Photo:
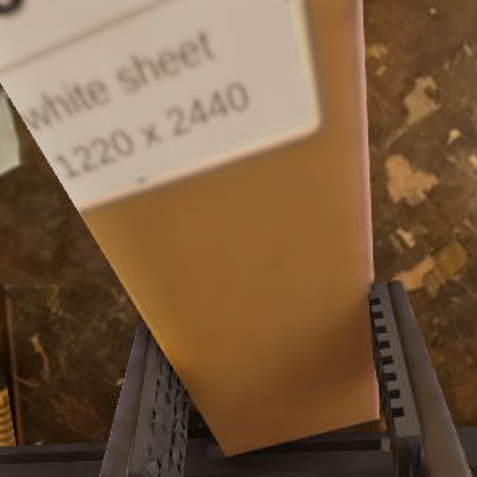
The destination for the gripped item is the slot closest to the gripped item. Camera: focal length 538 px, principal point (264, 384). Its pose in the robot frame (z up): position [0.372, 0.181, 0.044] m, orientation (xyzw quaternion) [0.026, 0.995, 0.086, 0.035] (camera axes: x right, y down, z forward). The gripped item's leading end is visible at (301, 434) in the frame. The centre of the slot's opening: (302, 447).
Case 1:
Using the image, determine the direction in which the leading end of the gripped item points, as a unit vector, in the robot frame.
[-0.11, 0.69, -0.72]
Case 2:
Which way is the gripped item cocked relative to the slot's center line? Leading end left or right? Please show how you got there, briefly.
Leading end at (301, 434)
50 mm back along its center line: (270, 330)
If it were straight, that would be at (294, 295)
The difference has a component of 25.3 px left
At about 4.35 px/mm, that's 25.3 / 4.35 = 5.8 mm
Its back end leans asin(5.8 / 50) = 7° that way, so its leading end points right
So: right
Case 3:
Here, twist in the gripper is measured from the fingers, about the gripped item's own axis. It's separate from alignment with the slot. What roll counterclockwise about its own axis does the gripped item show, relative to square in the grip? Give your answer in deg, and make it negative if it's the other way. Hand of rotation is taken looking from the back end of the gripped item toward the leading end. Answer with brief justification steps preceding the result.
Across its leading end, its midline runs from (226, 453) to (378, 415)
Square in the fingers, that would run from (226, 444) to (380, 425)
So it's rolled about 8° counterclockwise
So: 8
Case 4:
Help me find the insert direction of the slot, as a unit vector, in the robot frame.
[0.00, 0.83, -0.55]
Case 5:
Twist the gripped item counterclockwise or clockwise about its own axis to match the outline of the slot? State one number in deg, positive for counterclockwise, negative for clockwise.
-9
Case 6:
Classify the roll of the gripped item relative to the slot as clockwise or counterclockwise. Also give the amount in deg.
counterclockwise, 9°
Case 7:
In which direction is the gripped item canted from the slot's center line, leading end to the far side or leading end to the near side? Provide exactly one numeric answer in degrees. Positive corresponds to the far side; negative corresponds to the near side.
13
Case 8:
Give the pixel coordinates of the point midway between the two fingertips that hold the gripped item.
(274, 339)
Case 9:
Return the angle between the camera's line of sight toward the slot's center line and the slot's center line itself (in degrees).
40°
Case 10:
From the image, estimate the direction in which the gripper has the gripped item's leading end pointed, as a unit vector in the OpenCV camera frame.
[0.20, 0.55, 0.81]
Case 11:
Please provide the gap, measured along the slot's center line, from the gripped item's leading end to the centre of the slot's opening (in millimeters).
6.0 mm
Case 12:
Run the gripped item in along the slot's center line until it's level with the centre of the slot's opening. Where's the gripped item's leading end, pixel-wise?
(302, 447)
